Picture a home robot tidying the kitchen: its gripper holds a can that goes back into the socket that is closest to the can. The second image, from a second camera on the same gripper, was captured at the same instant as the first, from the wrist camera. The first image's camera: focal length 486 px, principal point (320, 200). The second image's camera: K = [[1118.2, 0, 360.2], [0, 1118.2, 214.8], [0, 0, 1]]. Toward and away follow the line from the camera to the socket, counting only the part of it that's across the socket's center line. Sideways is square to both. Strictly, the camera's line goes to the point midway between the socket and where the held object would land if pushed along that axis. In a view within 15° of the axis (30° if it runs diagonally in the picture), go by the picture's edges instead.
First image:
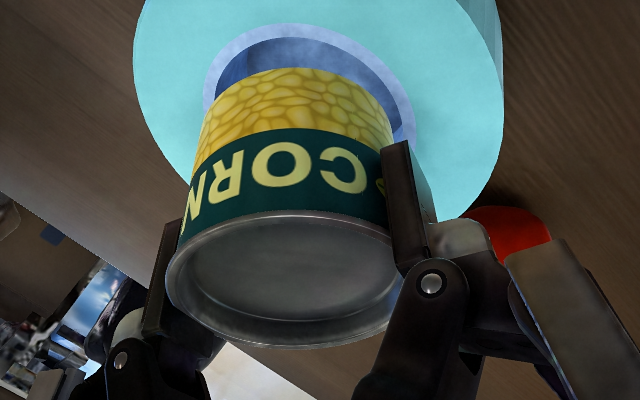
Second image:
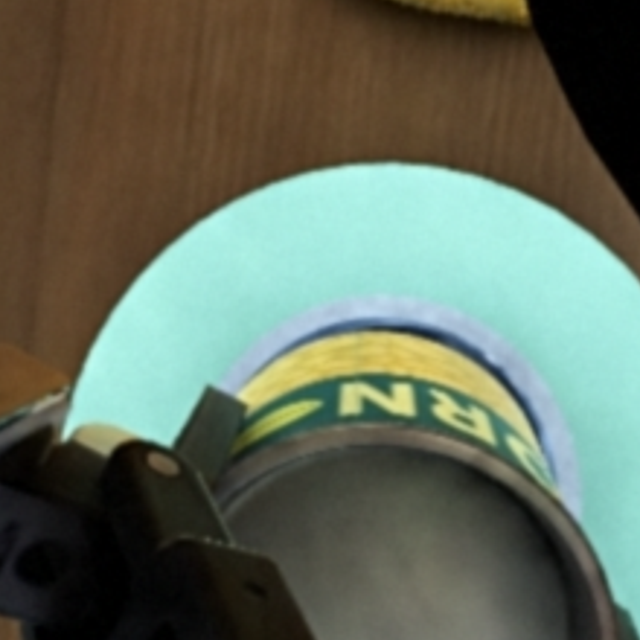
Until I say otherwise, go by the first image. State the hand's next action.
Tilt the can's tail end 17.0° to the left, pivoting on its leading end. Then slide it straight in.
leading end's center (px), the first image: (297, 148)
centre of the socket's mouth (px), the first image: (305, 130)
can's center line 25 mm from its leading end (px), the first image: (297, 204)
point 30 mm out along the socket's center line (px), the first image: (278, 186)
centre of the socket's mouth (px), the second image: (380, 492)
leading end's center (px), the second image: (373, 499)
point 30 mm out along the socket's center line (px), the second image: (366, 511)
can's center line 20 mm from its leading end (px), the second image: (374, 546)
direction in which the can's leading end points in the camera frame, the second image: [0.01, -0.14, 0.99]
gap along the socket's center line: 9.7 mm
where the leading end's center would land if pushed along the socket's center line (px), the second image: (378, 493)
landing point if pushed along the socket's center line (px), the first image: (305, 131)
